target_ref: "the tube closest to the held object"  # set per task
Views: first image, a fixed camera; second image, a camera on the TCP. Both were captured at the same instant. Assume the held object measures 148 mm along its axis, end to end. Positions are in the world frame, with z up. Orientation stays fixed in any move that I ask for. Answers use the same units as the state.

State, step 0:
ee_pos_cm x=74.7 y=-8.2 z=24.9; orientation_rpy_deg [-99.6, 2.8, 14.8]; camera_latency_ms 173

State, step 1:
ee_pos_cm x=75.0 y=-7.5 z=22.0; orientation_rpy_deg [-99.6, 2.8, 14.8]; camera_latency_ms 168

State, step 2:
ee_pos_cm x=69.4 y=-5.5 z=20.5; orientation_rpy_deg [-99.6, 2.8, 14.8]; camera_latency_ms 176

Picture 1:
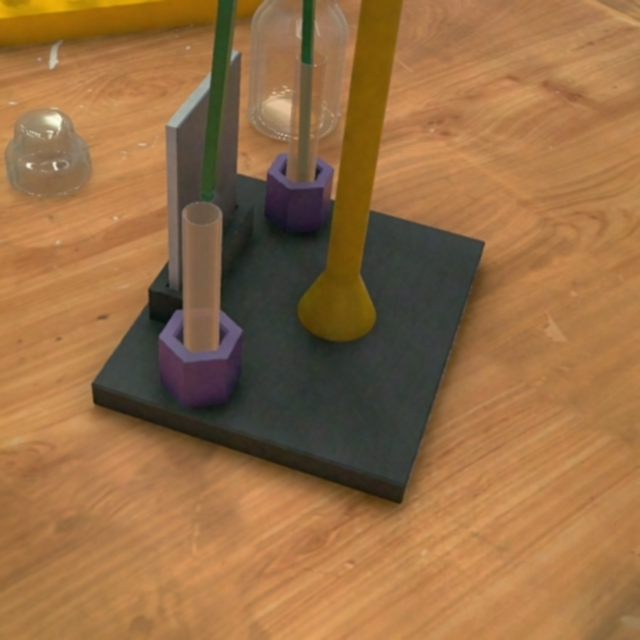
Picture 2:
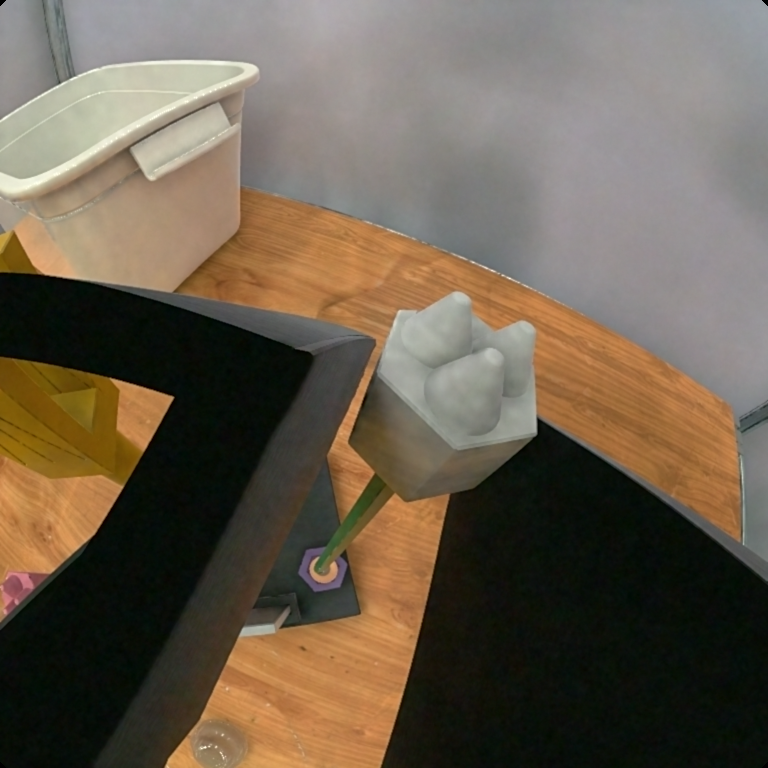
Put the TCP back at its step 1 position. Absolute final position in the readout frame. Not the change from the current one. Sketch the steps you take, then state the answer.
Now at x=69.4 y=-5.5 z=20.5
Move by x=5.6 y=-2.0 z=1.5
x: 69.4 + 5.6 = 75.0
y: -5.5 - 2.0 = -7.5
z: 20.5 + 1.5 = 22.0
=> x=75.0 y=-7.5 z=22.0

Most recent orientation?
[-99.6, 2.8, 14.8]

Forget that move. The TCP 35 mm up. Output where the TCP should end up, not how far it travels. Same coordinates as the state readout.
x=69.4 y=-5.5 z=24.0
